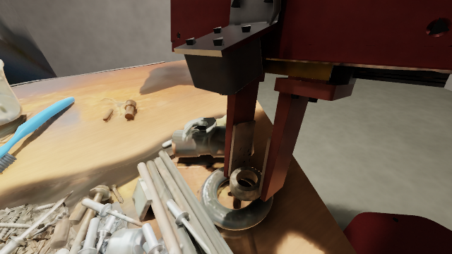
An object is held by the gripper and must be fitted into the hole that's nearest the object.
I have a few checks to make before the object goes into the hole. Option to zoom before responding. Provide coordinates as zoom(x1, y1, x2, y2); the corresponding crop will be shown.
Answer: zoom(170, 114, 310, 254)
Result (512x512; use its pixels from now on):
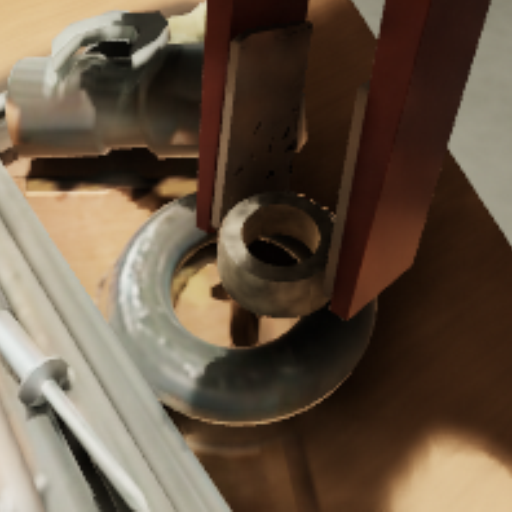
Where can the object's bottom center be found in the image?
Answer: [278, 263]
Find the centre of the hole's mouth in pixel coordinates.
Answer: [237, 271]
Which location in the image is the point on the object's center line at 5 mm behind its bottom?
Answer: [279, 246]
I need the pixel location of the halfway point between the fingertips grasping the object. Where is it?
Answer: [302, 241]
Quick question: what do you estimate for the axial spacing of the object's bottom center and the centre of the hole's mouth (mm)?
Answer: 4 mm
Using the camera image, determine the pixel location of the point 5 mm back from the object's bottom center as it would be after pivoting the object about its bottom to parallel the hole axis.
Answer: [277, 246]
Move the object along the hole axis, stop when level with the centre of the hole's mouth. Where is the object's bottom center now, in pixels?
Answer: [279, 276]
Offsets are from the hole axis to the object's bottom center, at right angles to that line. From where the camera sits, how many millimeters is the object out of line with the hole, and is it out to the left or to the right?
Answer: 8 mm, to the right
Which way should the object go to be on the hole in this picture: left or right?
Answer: left
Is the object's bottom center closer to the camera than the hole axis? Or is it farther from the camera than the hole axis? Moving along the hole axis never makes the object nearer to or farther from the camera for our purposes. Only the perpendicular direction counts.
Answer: closer
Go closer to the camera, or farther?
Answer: Farther.
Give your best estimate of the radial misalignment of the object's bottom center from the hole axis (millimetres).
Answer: 8 mm
